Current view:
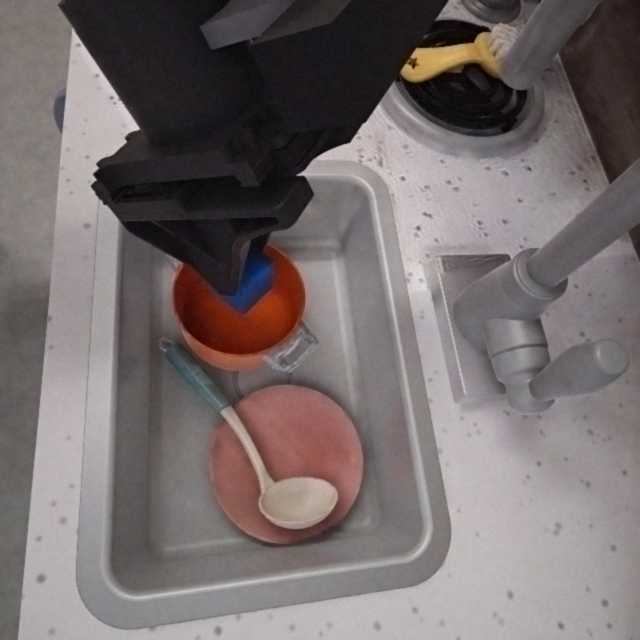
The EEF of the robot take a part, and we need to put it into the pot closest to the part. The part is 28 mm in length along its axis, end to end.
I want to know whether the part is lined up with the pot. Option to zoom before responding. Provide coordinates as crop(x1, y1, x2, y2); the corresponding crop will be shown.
crop(120, 180, 330, 390)
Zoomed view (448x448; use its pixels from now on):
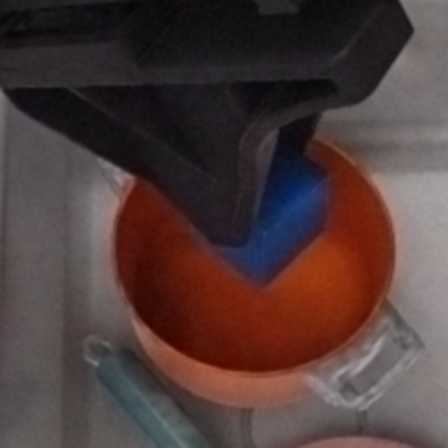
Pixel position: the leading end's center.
[258, 233]
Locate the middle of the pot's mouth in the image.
[256, 242]
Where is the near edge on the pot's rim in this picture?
[251, 372]
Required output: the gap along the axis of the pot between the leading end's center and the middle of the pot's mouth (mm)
8.8 mm
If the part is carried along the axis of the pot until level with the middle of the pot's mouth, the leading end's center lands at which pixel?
[258, 245]
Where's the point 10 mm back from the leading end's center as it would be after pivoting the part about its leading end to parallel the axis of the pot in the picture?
[259, 218]
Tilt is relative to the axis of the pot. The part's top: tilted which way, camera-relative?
Away from the camera.
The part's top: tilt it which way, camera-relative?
Toward the camera.
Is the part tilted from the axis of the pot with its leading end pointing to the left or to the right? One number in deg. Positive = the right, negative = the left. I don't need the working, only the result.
1
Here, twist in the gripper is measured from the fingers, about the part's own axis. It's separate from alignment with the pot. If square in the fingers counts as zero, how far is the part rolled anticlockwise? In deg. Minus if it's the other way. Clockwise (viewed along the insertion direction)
-12
